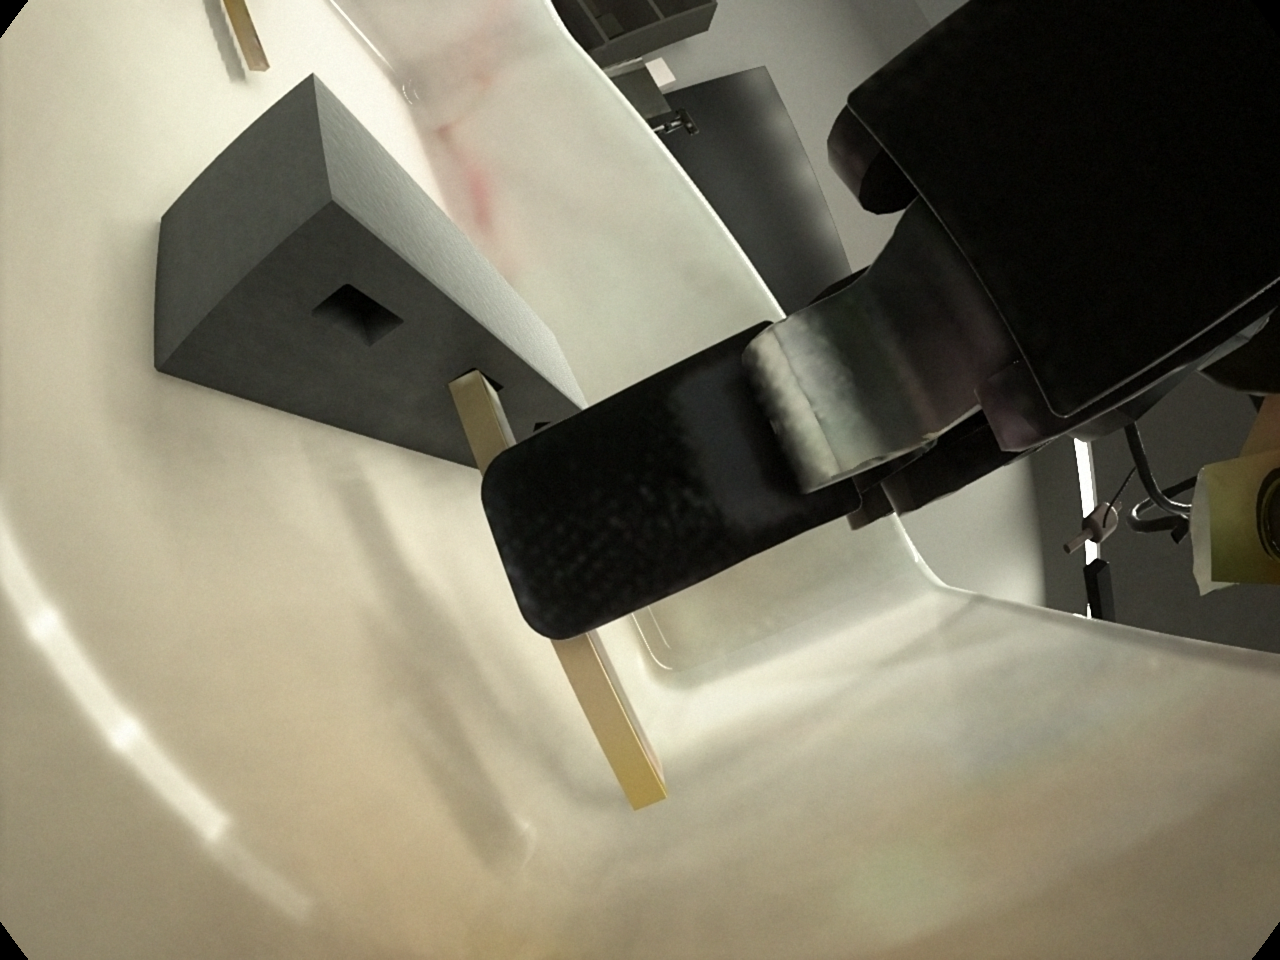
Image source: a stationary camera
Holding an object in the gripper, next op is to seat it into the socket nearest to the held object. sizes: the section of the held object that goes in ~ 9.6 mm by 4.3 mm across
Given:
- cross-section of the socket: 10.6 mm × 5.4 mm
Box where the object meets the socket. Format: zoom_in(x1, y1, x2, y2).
zoom_in(340, 230, 570, 460)
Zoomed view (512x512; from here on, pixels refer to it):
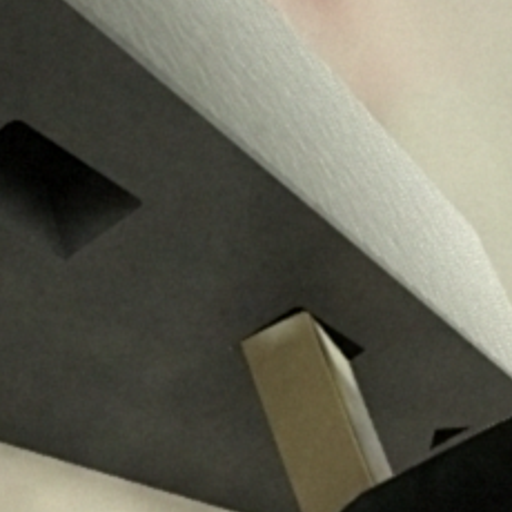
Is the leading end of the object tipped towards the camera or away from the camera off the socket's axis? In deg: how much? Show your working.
If it were straight, the object would be seen about 63° from end-on
It's seen about 64° from end-on
Its back end leans 64 - 63 = 1° away from the camera, so its leading end points towards the camera
So: 1° towards
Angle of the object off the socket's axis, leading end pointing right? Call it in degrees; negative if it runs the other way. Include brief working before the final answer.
Leading end at (295, 347)
10 mm back along its center line: (350, 491)
If it were straight, that would be at (353, 489)
The difference has a component of 3.6 px left
At about 17.13 px/mm, that's 3.6 / 17.13 = 0.2 mm
Its back end leans asin(0.2 / 10) = 1° that way, so its leading end points right
So: 1
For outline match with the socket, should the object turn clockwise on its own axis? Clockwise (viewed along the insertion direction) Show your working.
Across its leading end, its midline runs from (264, 362) to (327, 332)
Matched to the socket, that would run from (266, 364) to (325, 329)
So it's rolled about 11° clockwise
So: No
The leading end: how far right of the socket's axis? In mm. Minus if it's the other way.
-0.3
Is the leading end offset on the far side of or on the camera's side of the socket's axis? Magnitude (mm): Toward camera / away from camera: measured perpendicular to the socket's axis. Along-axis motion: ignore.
6.4 mm to the camera's side
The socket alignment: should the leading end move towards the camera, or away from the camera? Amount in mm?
6.4 mm away
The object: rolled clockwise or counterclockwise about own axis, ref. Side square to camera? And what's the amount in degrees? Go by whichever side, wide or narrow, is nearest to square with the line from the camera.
9° counterclockwise
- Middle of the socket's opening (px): (301, 349)
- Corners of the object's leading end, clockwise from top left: (238, 334), (305, 301), (347, 358), (287, 387)
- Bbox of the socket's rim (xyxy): [229, 304, 366, 388]
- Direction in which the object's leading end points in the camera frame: [-0.42, -0.89, 0.17]
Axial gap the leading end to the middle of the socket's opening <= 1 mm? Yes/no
No
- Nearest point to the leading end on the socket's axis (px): (316, 386)
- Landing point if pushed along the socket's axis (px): (280, 307)
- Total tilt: 1°
